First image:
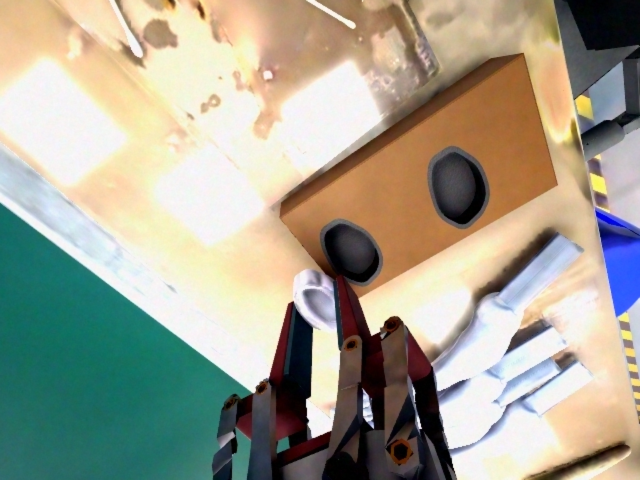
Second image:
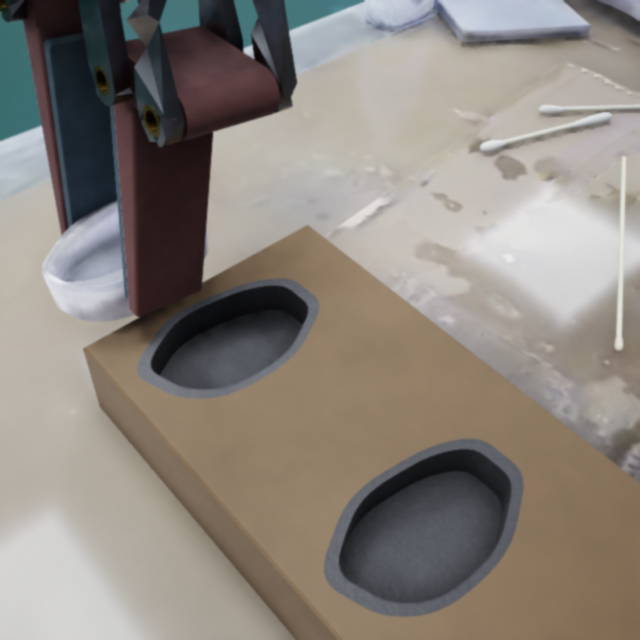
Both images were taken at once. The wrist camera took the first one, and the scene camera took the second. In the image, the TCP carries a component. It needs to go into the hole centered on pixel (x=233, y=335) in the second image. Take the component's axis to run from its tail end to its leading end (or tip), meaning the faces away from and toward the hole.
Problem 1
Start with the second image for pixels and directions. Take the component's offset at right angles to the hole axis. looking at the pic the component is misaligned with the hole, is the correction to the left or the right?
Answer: to the right
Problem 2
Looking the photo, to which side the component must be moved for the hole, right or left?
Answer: Right
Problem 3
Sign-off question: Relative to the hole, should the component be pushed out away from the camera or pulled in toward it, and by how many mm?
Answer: In toward the camera, 23.1 mm
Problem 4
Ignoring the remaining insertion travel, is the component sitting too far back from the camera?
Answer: Yes.
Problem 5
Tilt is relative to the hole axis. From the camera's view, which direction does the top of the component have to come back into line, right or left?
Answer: Right
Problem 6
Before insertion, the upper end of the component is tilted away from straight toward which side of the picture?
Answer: Left
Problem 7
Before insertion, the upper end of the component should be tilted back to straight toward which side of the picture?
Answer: Right
